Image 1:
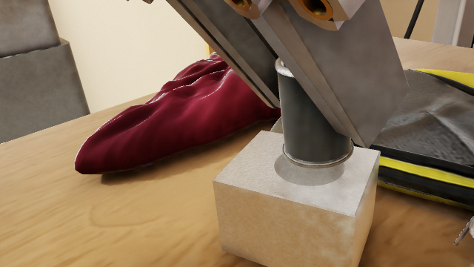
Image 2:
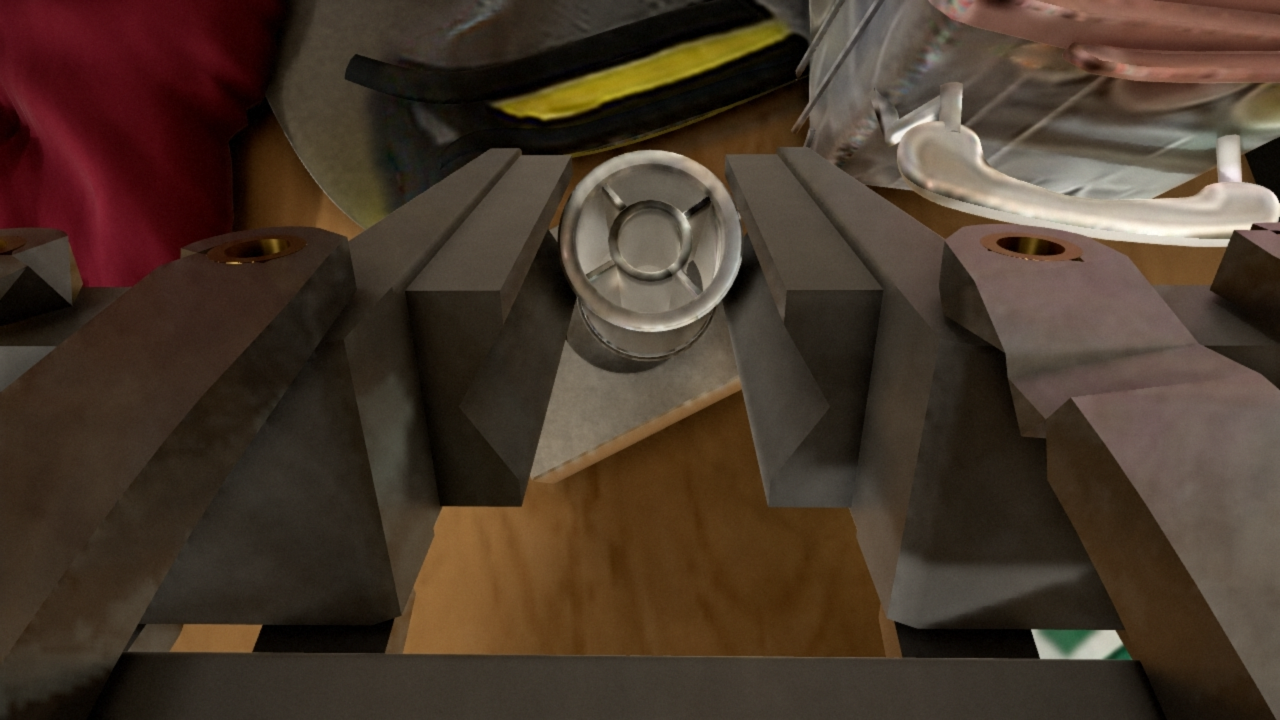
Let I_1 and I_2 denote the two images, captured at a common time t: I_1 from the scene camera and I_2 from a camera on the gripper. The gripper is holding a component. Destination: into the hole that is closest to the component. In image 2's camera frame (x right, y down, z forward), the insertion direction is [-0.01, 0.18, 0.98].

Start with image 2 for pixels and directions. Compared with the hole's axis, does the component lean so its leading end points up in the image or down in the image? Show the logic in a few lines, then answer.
Leading end at (647, 290)
30 mm back along its center line: (650, 245)
If it were straight, that would be at (651, 229)
The difference has a component of 15.9 px down in the image
At about 7.05 px/mm, that's 15.9 / 7.05 = 2.3 mm
Its tail end leans asin(2.3 / 30) = 4° that way, so its leading end points up in the image
=> Up
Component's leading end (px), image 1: (317, 147)
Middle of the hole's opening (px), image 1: (308, 165)
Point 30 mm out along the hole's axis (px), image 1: (309, 91)
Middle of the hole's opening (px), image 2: (626, 304)
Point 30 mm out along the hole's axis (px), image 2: (623, 252)
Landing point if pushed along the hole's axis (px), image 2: (647, 303)
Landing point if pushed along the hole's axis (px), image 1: (316, 169)
